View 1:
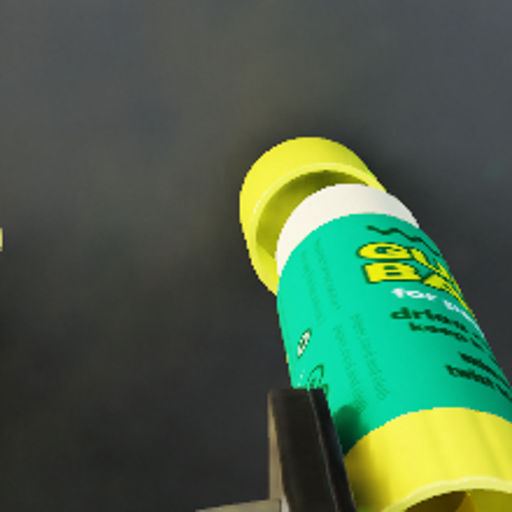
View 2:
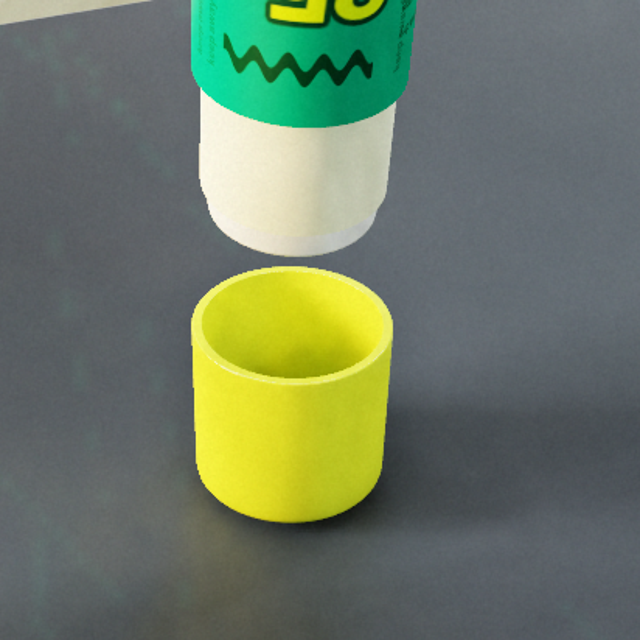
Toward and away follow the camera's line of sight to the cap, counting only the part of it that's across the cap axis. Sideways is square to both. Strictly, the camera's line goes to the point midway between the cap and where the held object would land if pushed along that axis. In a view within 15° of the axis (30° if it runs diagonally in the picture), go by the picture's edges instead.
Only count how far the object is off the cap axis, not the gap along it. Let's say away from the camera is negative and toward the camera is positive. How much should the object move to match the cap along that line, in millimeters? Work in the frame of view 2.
+3.8 mm
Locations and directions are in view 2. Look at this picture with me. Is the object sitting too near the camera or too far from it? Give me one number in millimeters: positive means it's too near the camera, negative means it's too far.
-3.8 mm
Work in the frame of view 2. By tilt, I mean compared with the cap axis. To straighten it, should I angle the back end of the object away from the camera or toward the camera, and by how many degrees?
Away from the camera, 5 degrees
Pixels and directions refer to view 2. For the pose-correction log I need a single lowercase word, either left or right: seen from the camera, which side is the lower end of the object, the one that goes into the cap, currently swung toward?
left
